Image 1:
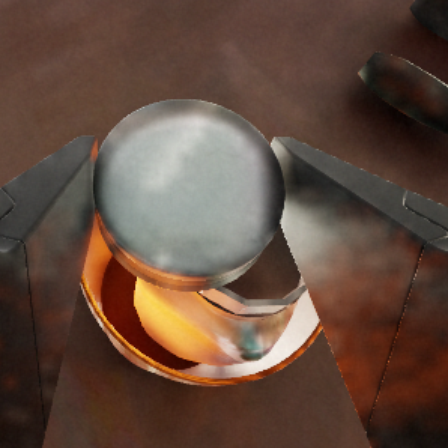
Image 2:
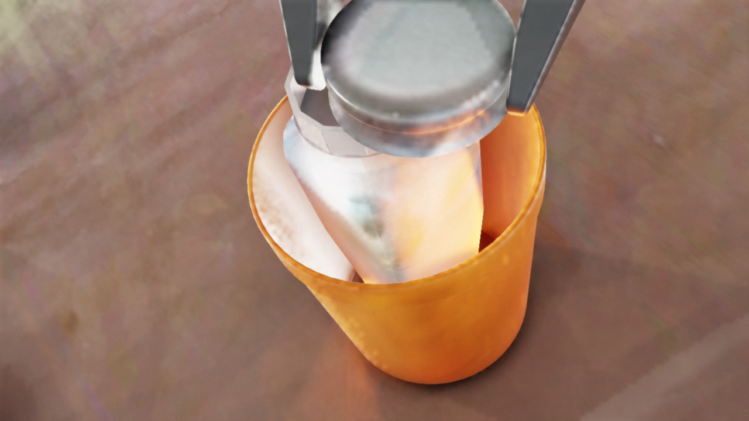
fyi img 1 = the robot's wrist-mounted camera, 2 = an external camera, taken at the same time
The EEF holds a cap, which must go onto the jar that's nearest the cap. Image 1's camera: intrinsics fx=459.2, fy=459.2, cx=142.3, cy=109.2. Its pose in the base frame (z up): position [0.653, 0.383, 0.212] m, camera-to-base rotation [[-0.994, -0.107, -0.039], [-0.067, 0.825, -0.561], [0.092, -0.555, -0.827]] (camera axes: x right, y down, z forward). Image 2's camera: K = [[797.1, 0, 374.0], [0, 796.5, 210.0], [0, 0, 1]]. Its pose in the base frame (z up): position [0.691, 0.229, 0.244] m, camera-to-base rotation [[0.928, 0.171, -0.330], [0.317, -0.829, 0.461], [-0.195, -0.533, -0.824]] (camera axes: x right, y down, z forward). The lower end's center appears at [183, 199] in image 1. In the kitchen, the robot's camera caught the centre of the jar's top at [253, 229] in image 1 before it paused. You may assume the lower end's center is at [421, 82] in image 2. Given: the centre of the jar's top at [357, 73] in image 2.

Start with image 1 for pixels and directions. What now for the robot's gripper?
Tilt the cap's top 3.9 degrees to the right, pivoting on its lower end. Shift the cap 17.5 mm to the right and 5.2 mm toward the bottom of the picture. Then slide it straight on.
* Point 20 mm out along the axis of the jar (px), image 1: [281, 196]
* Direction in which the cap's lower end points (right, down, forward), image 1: [-0.02, 0.55, 0.84]
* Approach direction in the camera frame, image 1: [-0.09, 0.55, 0.83]
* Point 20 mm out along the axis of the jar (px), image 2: [338, 10]
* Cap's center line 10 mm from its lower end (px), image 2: [417, 51]
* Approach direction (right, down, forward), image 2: [0.19, 0.53, 0.82]
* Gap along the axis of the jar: 4.2 mm
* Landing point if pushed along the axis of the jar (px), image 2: [424, 95]
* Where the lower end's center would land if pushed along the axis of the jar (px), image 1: [180, 206]

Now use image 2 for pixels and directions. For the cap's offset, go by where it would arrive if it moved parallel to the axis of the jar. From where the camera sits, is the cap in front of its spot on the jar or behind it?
in front

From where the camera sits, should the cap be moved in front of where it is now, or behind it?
behind
